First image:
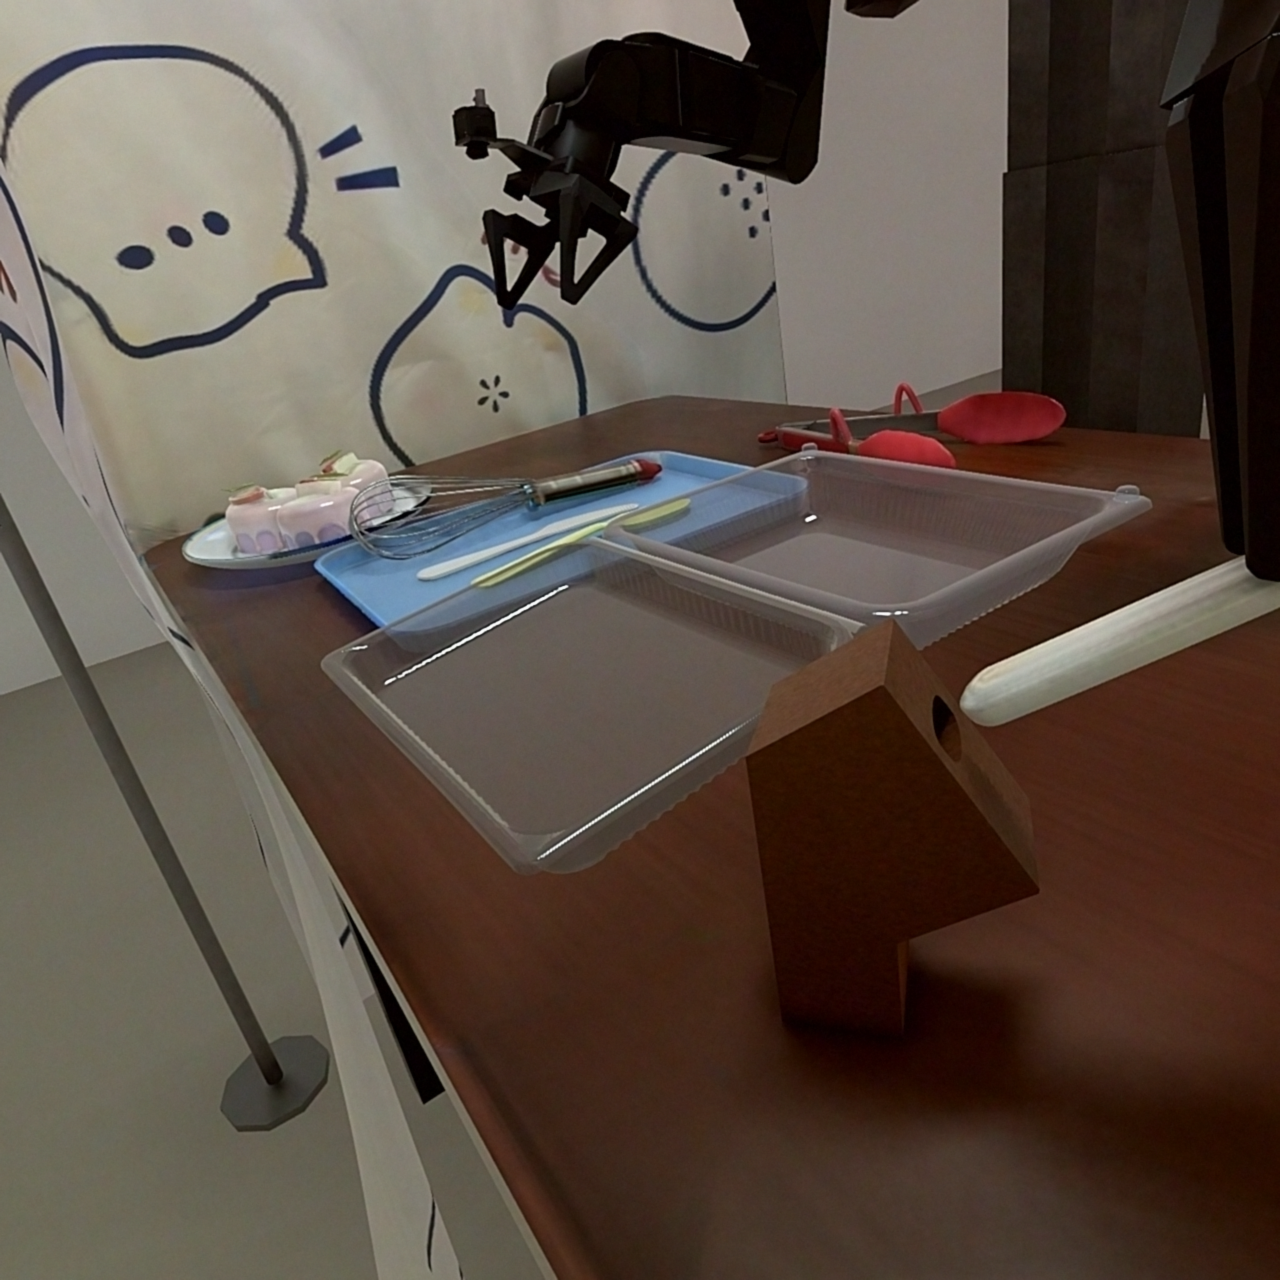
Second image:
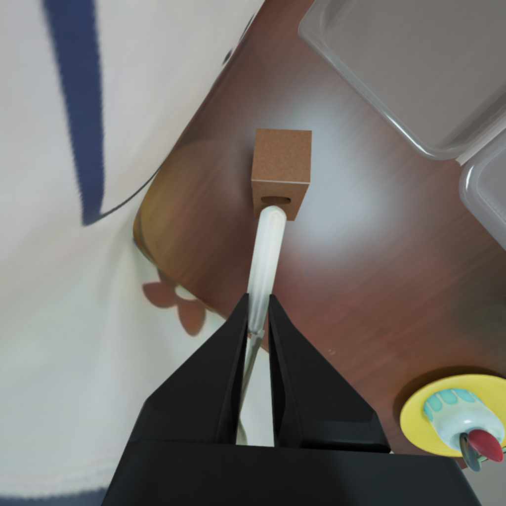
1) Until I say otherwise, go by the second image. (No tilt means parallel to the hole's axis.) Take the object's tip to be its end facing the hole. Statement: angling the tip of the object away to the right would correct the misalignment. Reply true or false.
false
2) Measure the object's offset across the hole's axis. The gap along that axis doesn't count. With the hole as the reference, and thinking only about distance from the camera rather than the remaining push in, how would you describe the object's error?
Closer to the camera than the target
